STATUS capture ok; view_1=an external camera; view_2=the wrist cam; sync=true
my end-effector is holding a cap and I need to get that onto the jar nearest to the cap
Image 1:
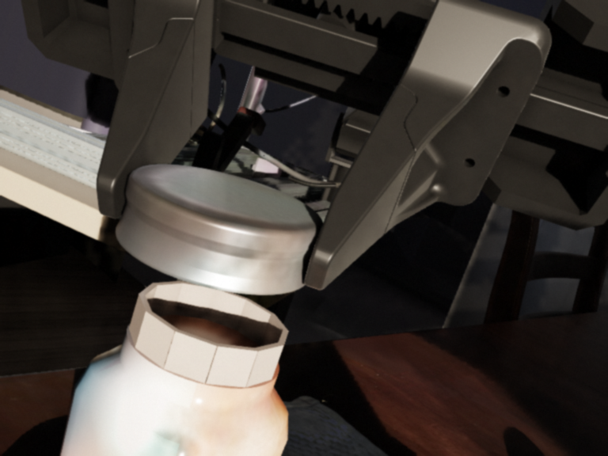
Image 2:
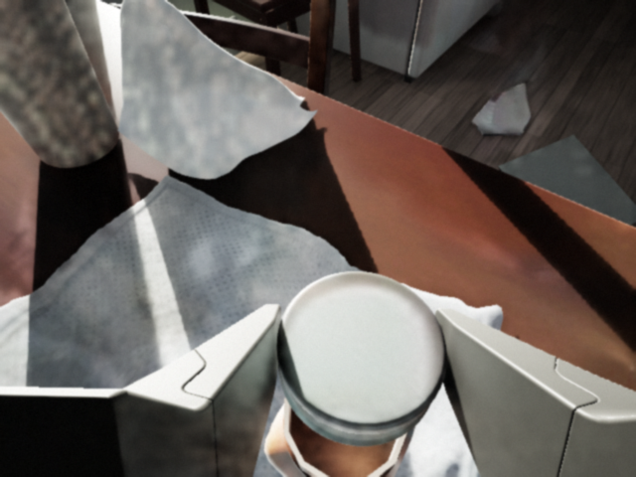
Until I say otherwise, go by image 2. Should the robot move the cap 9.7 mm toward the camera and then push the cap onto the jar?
No. Swing the cap's top 4° toward the camera, pivoting on its lower end. Then make that move, and slide it straight on.
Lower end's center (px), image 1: [215, 251]
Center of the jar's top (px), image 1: [215, 312]
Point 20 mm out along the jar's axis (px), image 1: [241, 233]
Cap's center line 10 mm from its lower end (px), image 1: [226, 208]
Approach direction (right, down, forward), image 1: [-0.32, 0.93, 0.20]
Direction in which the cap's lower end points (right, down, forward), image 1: [-0.28, 0.92, 0.26]
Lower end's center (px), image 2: [356, 360]
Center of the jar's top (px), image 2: [345, 413]
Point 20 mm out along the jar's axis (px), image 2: [348, 392]
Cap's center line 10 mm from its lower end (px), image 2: [360, 343]
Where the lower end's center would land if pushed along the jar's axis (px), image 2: [352, 380]
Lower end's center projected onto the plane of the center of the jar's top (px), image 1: [193, 321]
